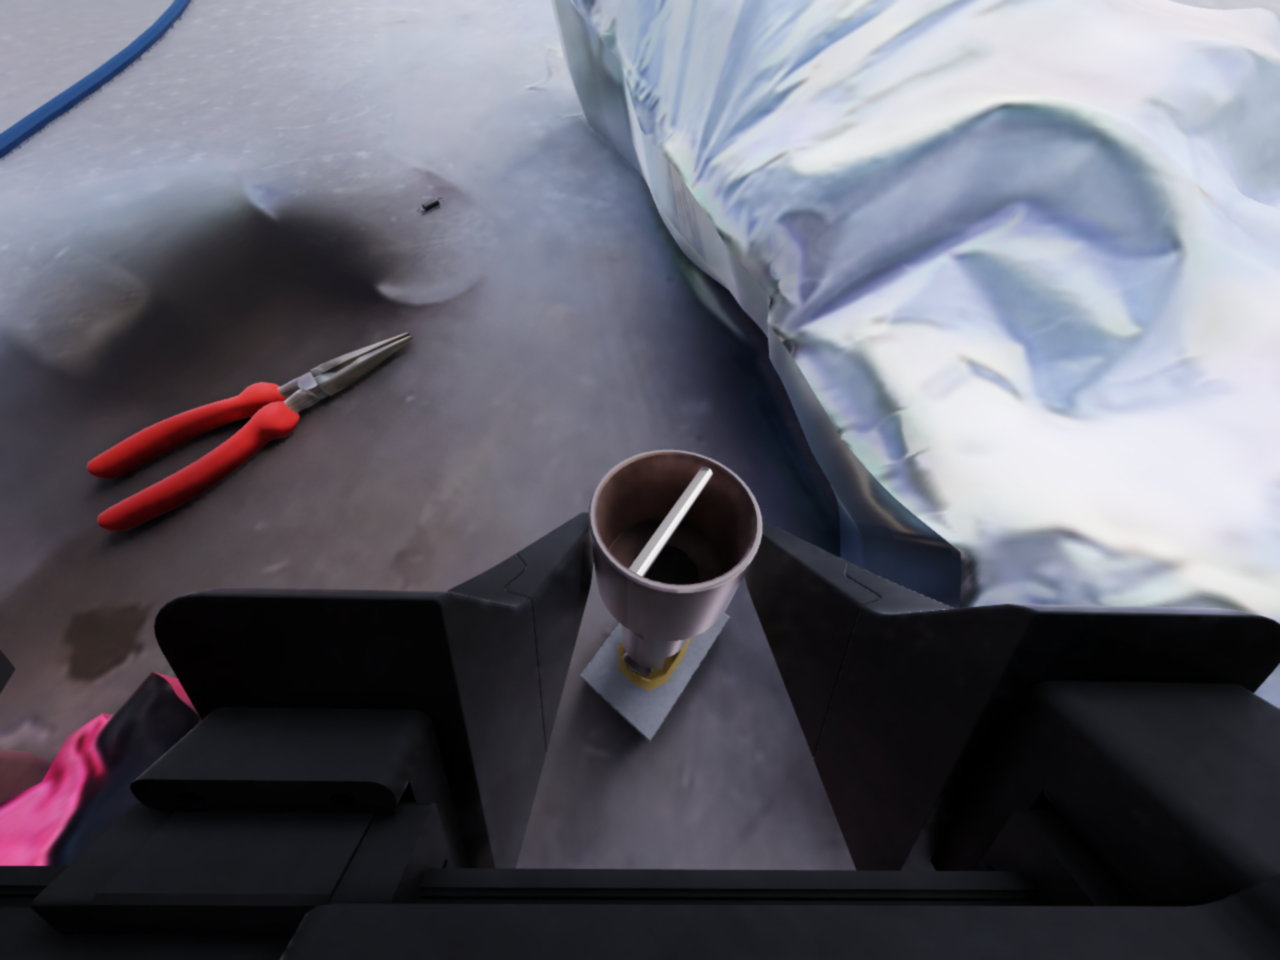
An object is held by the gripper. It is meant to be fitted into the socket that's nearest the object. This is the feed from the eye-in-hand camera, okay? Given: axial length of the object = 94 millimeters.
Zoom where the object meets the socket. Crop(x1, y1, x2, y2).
crop(460, 460, 840, 840)
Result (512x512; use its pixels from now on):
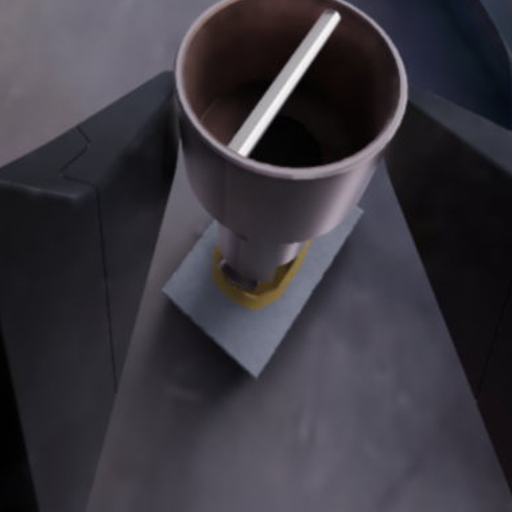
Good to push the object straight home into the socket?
No. Tilt the object's rear end 3° left and 16° down in the image, pivoting on its bottom. Shift the object 1.4 mm right and 1.1 mm down in the image. Then slide it straight in.
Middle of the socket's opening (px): (265, 240)
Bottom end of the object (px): (261, 236)
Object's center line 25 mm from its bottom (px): (265, 207)
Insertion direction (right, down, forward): [0.02, 0.42, 0.91]
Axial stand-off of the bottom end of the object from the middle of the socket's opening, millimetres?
Can't tell exactly when looking along the axis: roughly 0 to 8 mm. A look from the side would help.
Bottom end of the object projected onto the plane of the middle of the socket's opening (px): (260, 236)
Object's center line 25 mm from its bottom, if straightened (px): (261, 232)
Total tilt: 16°
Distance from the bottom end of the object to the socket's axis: 1.8 mm
